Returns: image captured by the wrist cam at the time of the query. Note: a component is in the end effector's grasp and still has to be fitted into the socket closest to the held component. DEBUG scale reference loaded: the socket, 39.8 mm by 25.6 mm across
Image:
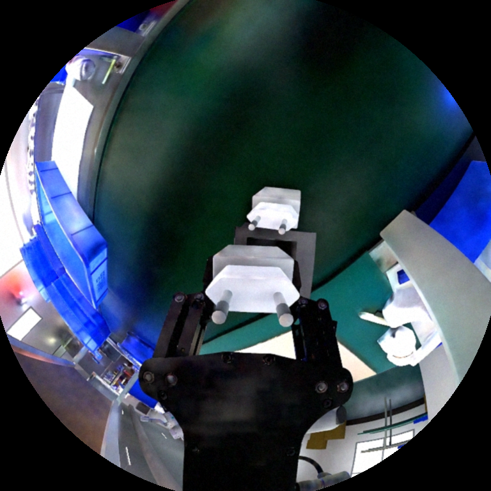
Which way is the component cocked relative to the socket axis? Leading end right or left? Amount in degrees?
2° right
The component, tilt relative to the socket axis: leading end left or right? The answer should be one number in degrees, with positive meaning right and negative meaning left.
2
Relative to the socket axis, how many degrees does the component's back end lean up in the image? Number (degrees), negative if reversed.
-5
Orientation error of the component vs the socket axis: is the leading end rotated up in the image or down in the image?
Up
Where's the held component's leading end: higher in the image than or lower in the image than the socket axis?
Lower
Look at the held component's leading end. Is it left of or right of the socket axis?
Left
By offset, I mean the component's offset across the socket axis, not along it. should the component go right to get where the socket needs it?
yes
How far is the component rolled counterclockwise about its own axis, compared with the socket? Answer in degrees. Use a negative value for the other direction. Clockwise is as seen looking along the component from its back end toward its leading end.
2
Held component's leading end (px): (252, 261)
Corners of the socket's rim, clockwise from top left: (246, 236), (297, 240), (294, 272), (244, 269)
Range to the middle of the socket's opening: 13.6 cm
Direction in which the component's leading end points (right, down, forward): [0.04, -0.10, 0.99]
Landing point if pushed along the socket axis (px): (252, 260)
